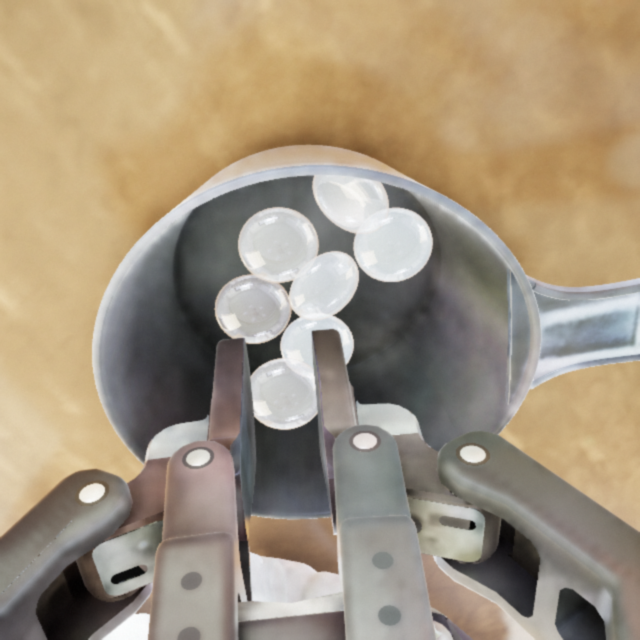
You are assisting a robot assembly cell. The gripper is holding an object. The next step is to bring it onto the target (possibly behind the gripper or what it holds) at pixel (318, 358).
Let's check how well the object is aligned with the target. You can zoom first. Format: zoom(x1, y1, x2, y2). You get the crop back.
zoom(150, 260, 360, 470)
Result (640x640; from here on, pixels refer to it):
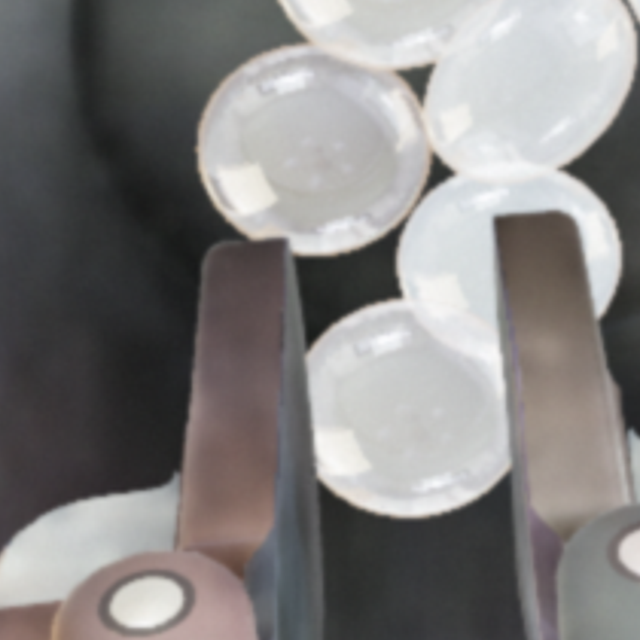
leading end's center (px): [410, 387]
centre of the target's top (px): [514, 300]
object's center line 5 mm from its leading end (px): [411, 419]
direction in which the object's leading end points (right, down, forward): [-0.07, -0.43, 0.90]
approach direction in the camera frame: [-0.07, -0.53, 0.84]
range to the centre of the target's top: 18.8 cm
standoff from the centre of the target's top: 6.5 mm
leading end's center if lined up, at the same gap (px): [519, 346]
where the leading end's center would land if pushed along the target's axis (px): [407, 340]

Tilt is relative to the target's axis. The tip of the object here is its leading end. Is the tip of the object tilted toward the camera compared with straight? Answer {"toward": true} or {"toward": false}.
{"toward": false}

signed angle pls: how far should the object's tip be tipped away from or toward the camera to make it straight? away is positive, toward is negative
-7°

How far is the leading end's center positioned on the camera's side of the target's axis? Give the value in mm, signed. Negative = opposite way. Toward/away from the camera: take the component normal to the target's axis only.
-3.2

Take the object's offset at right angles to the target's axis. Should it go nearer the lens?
Yes
